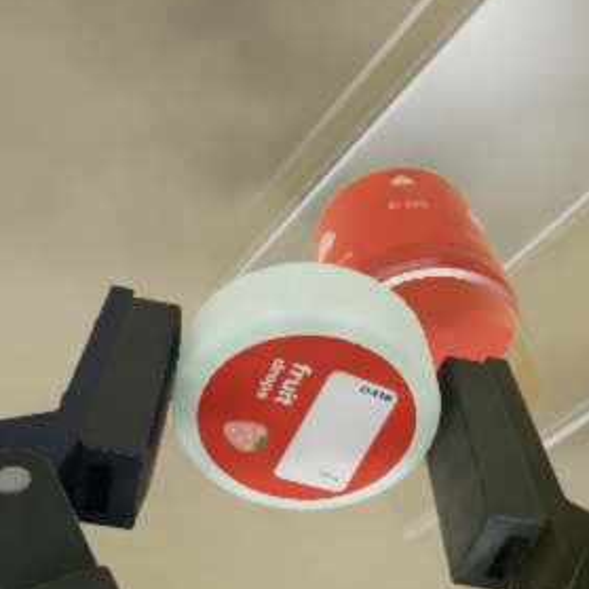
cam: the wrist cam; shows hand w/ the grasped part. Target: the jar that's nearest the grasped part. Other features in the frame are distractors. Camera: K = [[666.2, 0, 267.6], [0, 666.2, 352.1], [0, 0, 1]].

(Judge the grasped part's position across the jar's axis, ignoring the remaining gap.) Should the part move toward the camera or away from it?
away
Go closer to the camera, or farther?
Farther.
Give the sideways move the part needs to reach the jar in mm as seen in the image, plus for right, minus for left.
+29.2 mm
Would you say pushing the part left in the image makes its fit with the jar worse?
Yes
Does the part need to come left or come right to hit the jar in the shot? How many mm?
Right, 29.2 mm
